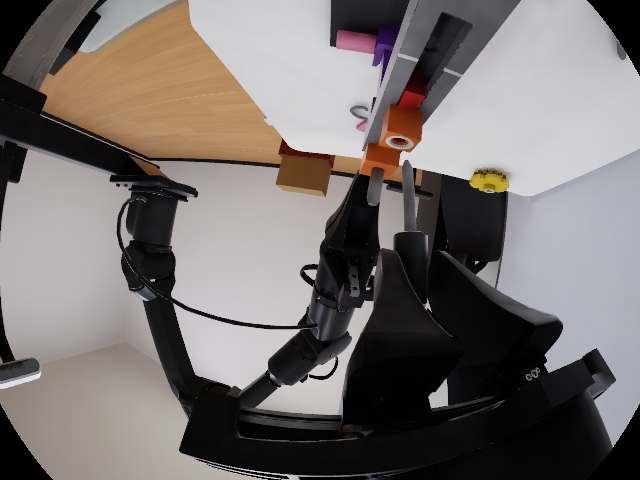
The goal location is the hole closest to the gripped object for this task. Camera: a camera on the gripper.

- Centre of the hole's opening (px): [399, 142]
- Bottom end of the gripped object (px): [406, 160]
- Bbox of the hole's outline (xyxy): [390, 138, 409, 147]
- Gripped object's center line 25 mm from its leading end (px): [409, 204]
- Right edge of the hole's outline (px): [409, 144]
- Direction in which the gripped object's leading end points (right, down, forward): [0.05, -0.99, 0.16]
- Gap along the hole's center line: 6.9 mm
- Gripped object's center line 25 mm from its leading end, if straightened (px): [400, 204]
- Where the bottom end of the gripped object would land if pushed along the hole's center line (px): [407, 148]
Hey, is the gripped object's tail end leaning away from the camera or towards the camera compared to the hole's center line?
Towards
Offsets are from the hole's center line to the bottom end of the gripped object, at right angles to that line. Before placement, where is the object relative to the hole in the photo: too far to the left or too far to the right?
It's too far to the right.
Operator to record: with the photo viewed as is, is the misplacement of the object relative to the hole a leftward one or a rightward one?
Rightward
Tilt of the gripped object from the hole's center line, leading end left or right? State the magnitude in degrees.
10° left
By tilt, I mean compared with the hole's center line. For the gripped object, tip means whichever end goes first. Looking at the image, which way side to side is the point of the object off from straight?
Left
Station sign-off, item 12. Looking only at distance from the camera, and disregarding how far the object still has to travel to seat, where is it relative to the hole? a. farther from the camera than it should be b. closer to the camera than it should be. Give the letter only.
a
